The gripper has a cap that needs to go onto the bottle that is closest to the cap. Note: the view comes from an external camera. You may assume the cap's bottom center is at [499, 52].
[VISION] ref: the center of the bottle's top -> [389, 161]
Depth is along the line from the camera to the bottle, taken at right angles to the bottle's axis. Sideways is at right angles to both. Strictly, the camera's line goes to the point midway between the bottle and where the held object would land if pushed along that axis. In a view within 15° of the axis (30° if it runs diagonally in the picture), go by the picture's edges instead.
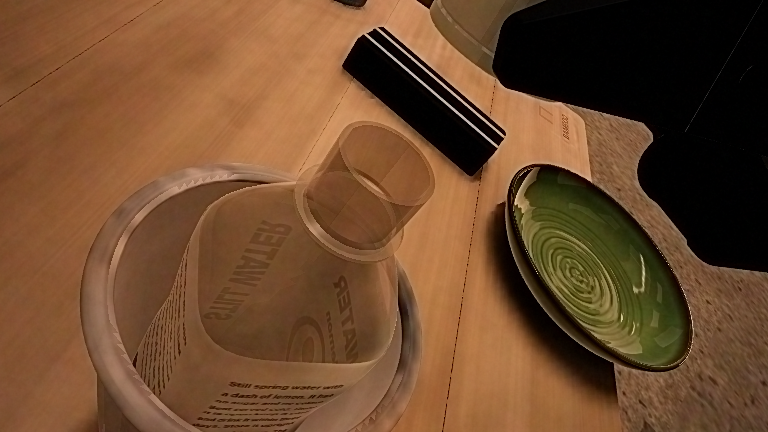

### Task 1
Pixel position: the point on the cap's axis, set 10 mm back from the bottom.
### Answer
[530, 6]

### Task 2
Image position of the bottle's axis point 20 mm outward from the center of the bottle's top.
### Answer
[439, 96]

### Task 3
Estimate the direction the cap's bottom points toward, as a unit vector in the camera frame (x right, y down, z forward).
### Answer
[-0.45, 0.68, 0.58]

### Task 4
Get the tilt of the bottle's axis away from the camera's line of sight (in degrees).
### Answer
55

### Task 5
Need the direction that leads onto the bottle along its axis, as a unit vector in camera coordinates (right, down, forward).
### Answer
[-0.50, 0.58, 0.64]

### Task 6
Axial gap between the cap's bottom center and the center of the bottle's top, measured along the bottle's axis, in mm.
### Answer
31.8 mm

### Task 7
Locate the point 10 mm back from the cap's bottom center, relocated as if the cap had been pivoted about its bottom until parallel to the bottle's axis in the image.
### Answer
[533, 10]

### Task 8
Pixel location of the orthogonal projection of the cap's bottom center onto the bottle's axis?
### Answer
[474, 50]

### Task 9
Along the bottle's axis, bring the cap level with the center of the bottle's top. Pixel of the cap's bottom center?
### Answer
[413, 157]

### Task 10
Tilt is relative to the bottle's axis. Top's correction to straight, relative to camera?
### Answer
5° toward the camera.

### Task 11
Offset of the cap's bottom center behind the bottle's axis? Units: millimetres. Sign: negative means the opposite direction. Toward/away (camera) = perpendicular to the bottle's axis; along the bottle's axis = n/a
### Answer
7.5

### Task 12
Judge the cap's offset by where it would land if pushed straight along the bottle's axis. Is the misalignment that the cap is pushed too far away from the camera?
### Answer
Yes

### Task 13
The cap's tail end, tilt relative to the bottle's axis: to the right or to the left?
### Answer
left

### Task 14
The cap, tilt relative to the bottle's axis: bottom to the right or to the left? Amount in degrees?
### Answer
5 degrees right

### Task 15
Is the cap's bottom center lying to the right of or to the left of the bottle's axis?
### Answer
right

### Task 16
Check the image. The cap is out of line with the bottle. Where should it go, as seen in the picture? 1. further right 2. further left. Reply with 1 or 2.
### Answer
2

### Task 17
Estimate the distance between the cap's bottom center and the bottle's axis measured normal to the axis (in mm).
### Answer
8.4
